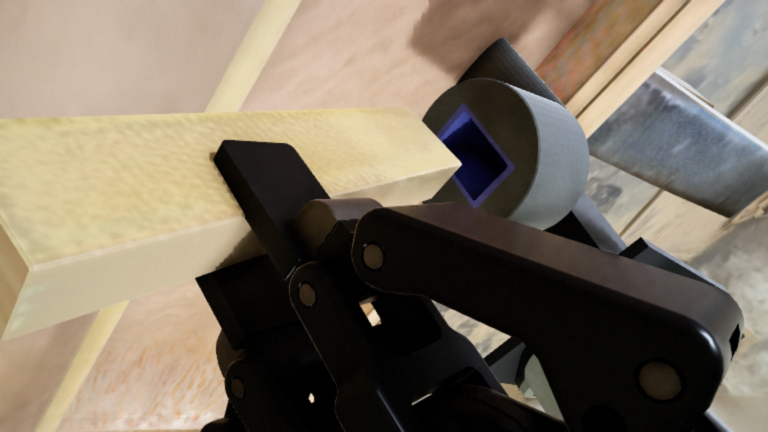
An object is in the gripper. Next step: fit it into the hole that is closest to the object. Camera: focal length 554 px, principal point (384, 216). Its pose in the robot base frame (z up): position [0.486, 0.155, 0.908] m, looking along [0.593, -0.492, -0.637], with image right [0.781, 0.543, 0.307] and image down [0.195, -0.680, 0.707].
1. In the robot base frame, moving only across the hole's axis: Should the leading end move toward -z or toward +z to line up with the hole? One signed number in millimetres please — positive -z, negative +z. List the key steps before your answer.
Move toward the bottom of the picture ≈ -2.8 mm, along [0.13, -0.82, 0.55]
Move away from the viewer ≈ -3.9 mm, along [-0.18, -0.57, -0.80]
z: -2.8 × 0.55 + -3.9 × -0.8 = 1.6 mm
Answer: -1.6
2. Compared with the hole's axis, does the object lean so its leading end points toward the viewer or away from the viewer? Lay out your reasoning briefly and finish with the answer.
Leading end at (419, 152)
50 mm back along its center line: (350, 164)
If it were straight, that would be at (327, 136)
The difference has a component of 22.7 px toward the viewer
At about 1.89 px/mm, that's 22.7 / 1.89 = 12.0 mm
Its back end leans asin(12.0 / 50) = 14° that way, so its leading end points away from the viewer
Answer: away
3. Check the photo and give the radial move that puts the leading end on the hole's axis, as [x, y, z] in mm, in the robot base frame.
[0.4, 4.5, 1.6]
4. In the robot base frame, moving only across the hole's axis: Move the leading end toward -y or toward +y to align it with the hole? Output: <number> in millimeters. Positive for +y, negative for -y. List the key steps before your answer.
Move toward the bottom of the picture ≈ -2.8 mm, along [0.13, -0.82, 0.55]
Move away from the viewer ≈ -3.9 mm, along [-0.18, -0.57, -0.80]
y: -2.8 × -0.82 + -3.9 × -0.57 = 4.5 mm
Answer: 4.5
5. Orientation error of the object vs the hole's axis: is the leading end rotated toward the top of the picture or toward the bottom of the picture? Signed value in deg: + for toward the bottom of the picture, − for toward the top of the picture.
-9
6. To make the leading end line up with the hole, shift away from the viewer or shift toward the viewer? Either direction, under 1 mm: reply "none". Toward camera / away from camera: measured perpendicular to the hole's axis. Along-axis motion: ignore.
toward
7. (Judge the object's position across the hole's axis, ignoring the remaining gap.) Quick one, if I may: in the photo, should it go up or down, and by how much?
Up, 2.8 mm
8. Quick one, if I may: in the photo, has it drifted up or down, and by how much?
Down, 2.8 mm
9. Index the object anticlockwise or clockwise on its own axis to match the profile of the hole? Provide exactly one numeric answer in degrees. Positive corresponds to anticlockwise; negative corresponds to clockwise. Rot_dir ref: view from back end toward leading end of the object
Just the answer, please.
0
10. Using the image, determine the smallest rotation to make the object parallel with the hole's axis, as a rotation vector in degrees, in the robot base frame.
[0, -17, 0]
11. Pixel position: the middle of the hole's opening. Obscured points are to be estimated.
(469, 155)
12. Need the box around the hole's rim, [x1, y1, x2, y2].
[434, 110, 508, 201]
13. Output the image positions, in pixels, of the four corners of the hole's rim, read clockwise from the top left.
(464, 110), (508, 166), (473, 201), (434, 145)
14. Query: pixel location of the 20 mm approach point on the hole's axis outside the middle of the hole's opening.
(441, 150)
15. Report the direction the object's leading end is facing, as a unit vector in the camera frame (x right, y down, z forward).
[0.53, -0.18, 0.83]
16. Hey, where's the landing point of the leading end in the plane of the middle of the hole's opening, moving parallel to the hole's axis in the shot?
(461, 160)
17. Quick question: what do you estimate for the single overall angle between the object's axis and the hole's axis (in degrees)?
17
